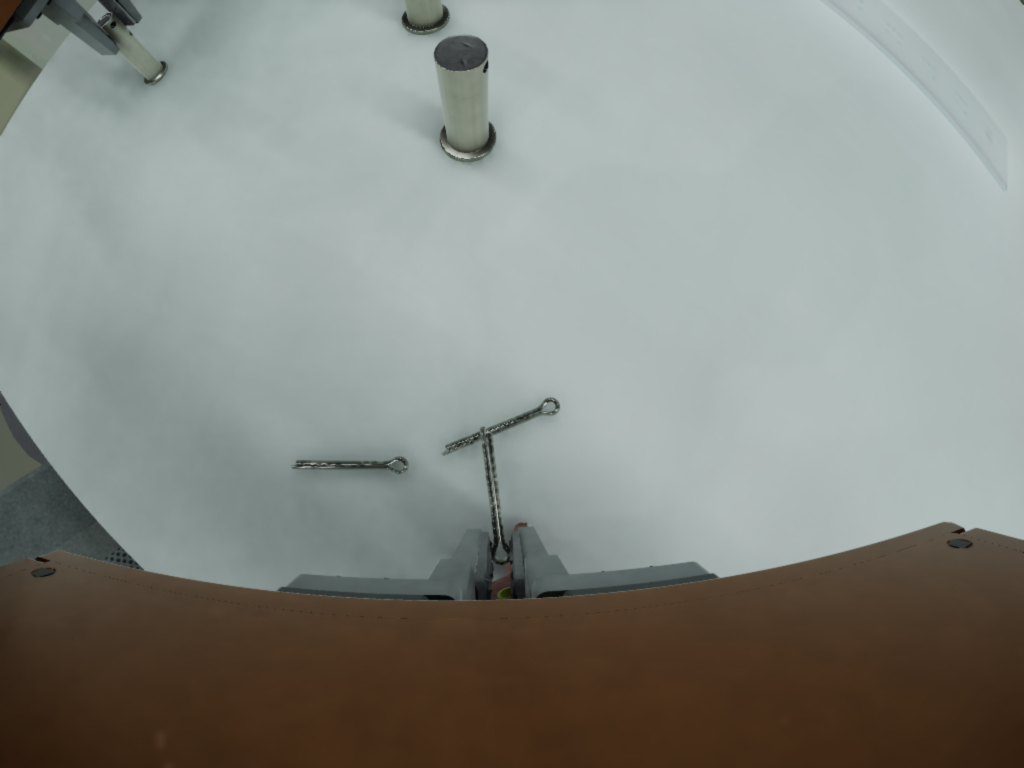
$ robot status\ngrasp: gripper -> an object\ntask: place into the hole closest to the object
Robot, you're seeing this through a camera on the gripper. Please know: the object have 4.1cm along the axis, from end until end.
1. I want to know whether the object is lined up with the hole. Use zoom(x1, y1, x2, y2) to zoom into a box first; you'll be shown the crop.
zoom(400, 460, 580, 640)
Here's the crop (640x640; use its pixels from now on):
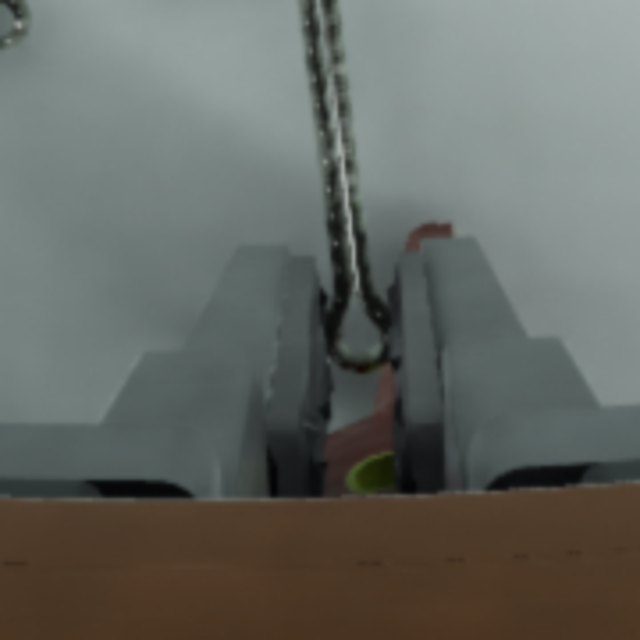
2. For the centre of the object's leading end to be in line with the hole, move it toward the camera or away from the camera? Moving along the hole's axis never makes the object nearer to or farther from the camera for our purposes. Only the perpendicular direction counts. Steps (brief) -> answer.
Leading end at (364, 371), hole at (412, 464)
Gap along the axis ≈ 8.3 mm
Pushed straight in, it lands at (393, 459)
Its miss has a component of 10.0 px away from the camera
Scale that way ≈ 4.63 px/mm
Offset = 10.0 / 4.63 = 2.2 mm
Answer: toward
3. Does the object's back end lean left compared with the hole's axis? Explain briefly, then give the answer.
Leading end at (364, 371)
30 mm back along its center line: (320, 15)
If it were straight, that would be at (258, 27)
The difference has a component of 62.2 px right
At about 12.7 px/mm, that's 62.2 / 12.7 = 4.9 mm
Its back end leans asin(4.9 / 30) = 9° that way, so its leading end points left
Answer: no
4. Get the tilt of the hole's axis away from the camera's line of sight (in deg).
67 degrees
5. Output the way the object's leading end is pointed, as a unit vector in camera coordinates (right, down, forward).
[0.11, 0.99, -0.02]
